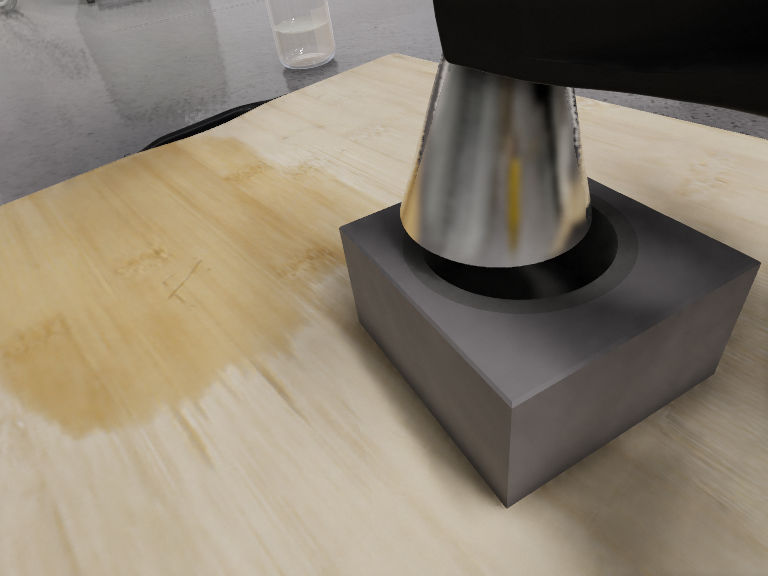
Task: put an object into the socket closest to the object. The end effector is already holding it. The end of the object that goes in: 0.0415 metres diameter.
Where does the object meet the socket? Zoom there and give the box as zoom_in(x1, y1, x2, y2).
zoom_in(300, 0, 750, 450)
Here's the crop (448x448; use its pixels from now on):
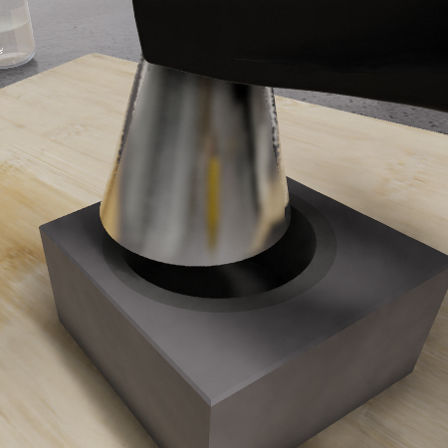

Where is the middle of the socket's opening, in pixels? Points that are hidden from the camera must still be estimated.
(213, 234)

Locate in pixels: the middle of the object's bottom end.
(192, 207)

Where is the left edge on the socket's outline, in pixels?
(119, 234)

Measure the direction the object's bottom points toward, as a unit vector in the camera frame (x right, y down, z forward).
[0.08, 0.74, 0.67]

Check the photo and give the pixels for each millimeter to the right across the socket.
4.6

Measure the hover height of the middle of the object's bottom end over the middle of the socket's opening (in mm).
6

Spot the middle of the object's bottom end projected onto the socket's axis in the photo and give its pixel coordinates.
(214, 212)

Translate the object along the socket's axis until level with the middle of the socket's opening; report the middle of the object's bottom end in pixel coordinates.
(192, 229)

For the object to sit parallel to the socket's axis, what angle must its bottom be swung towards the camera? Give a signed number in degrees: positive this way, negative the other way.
+1.3

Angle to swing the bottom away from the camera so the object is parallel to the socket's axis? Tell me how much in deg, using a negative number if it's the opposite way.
-1.3

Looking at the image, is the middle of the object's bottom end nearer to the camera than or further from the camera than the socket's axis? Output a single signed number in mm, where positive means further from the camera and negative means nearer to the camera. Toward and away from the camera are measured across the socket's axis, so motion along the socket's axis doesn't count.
+2

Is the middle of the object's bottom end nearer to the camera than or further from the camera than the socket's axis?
further
